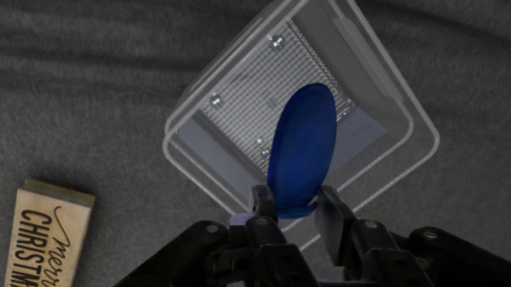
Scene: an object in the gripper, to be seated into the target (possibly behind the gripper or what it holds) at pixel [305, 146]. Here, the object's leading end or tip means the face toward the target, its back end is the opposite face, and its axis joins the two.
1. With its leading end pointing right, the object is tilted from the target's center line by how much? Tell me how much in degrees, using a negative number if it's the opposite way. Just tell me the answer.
+4
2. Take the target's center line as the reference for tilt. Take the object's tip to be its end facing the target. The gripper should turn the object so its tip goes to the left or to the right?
So the tip goes to the left.
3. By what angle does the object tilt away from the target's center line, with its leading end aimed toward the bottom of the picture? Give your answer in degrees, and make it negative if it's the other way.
+4
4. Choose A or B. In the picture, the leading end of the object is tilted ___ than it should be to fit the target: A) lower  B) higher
A
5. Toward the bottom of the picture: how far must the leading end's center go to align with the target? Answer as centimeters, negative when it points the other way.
-0.23
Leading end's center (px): [301, 155]
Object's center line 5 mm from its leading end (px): [303, 159]
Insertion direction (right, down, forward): [-0.08, -0.51, 0.86]
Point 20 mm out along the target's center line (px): [318, 165]
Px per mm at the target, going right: 2.1
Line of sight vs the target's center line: 29°
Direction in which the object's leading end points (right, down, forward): [0.00, -0.44, 0.90]
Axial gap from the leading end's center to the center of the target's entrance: 0.51 cm
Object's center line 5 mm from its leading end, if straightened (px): [304, 160]
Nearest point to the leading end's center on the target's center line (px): [308, 151]
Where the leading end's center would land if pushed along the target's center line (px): [298, 151]
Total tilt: 6°
